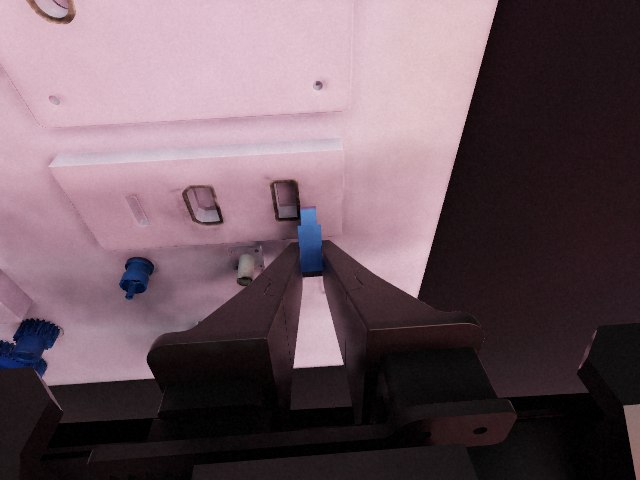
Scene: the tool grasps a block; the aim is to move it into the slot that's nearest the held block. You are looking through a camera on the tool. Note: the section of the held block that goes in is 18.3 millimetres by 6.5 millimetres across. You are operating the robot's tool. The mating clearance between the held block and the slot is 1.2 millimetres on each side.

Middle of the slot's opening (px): (286, 201)
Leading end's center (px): (308, 215)
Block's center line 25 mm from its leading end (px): (312, 270)
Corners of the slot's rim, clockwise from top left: (273, 183), (294, 182), (297, 218), (278, 219)
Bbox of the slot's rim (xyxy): [273, 182, 297, 219]
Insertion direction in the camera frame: [-0.06, -0.72, 0.69]
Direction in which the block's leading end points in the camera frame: [-0.07, -0.94, 0.32]
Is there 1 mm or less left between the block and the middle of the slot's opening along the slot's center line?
No
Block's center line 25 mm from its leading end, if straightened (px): (311, 258)
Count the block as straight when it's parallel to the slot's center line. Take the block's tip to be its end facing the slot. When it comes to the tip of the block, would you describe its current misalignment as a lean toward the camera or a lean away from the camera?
Toward
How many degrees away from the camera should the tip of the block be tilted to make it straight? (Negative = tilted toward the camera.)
25°
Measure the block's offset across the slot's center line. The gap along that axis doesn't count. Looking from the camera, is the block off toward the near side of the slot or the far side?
Far side
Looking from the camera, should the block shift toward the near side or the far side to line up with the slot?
Near side
